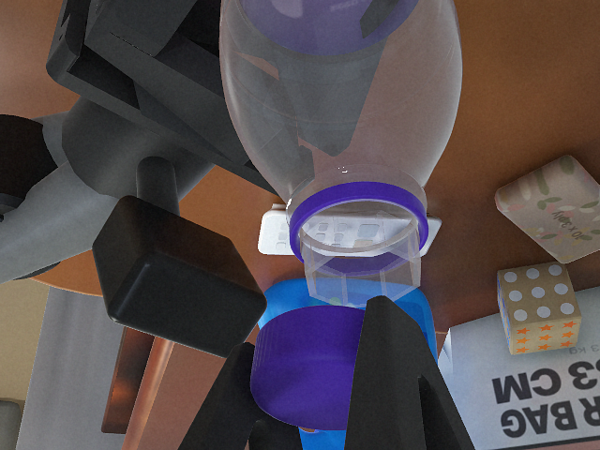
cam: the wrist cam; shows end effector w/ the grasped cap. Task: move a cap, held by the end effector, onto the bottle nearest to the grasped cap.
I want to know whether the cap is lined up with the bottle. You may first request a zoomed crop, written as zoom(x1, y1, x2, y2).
zoom(90, 80, 460, 450)
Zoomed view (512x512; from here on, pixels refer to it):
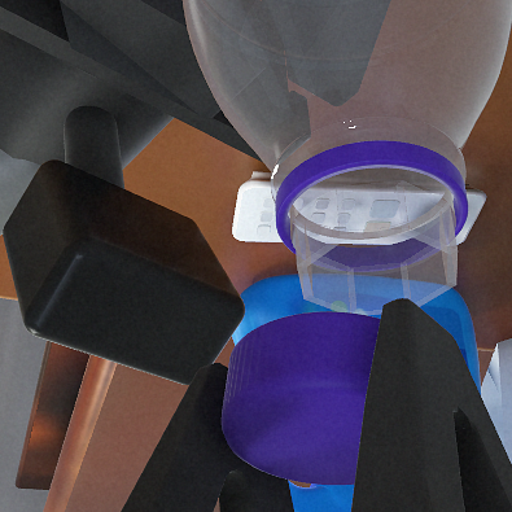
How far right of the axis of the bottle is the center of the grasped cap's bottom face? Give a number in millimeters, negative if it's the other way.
-8
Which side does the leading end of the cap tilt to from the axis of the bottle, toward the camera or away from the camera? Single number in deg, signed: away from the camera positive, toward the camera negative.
5.4
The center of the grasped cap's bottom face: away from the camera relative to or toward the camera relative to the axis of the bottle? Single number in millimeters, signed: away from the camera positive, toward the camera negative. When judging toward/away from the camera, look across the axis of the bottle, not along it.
6
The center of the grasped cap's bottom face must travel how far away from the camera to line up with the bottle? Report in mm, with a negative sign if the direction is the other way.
-6
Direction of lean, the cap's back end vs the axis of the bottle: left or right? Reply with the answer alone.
left
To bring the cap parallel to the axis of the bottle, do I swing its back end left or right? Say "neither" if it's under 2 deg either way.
right
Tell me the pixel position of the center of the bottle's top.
(378, 276)
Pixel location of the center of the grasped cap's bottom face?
(332, 369)
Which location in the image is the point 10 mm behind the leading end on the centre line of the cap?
(330, 433)
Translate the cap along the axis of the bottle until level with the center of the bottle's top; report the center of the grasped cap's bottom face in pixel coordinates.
(327, 299)
